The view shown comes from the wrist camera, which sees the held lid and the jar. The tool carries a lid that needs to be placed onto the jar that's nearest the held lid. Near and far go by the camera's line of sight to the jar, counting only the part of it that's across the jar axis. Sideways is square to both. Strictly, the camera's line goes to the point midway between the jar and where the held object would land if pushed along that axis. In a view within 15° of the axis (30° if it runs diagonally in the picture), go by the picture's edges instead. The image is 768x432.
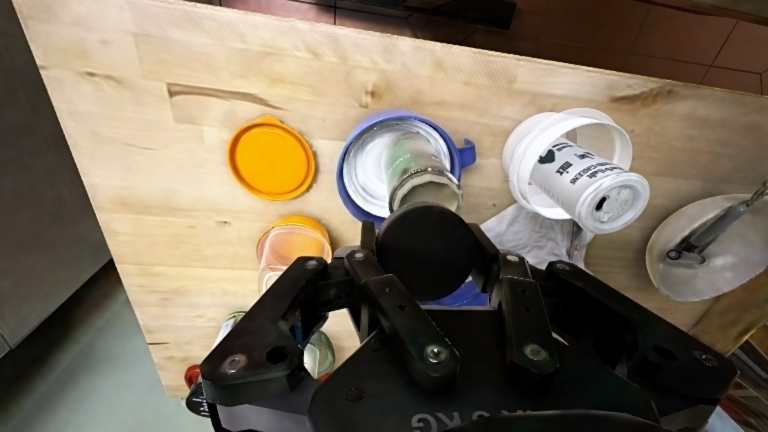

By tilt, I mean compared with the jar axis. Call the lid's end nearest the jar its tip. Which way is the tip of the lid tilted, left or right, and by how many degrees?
Left, 6 degrees
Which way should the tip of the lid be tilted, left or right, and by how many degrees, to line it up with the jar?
Right, 6 degrees
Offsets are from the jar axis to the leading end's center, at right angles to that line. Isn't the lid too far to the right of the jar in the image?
No
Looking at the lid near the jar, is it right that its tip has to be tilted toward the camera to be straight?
Yes
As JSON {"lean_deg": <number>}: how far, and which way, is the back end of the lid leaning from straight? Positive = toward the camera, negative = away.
{"lean_deg": 19}
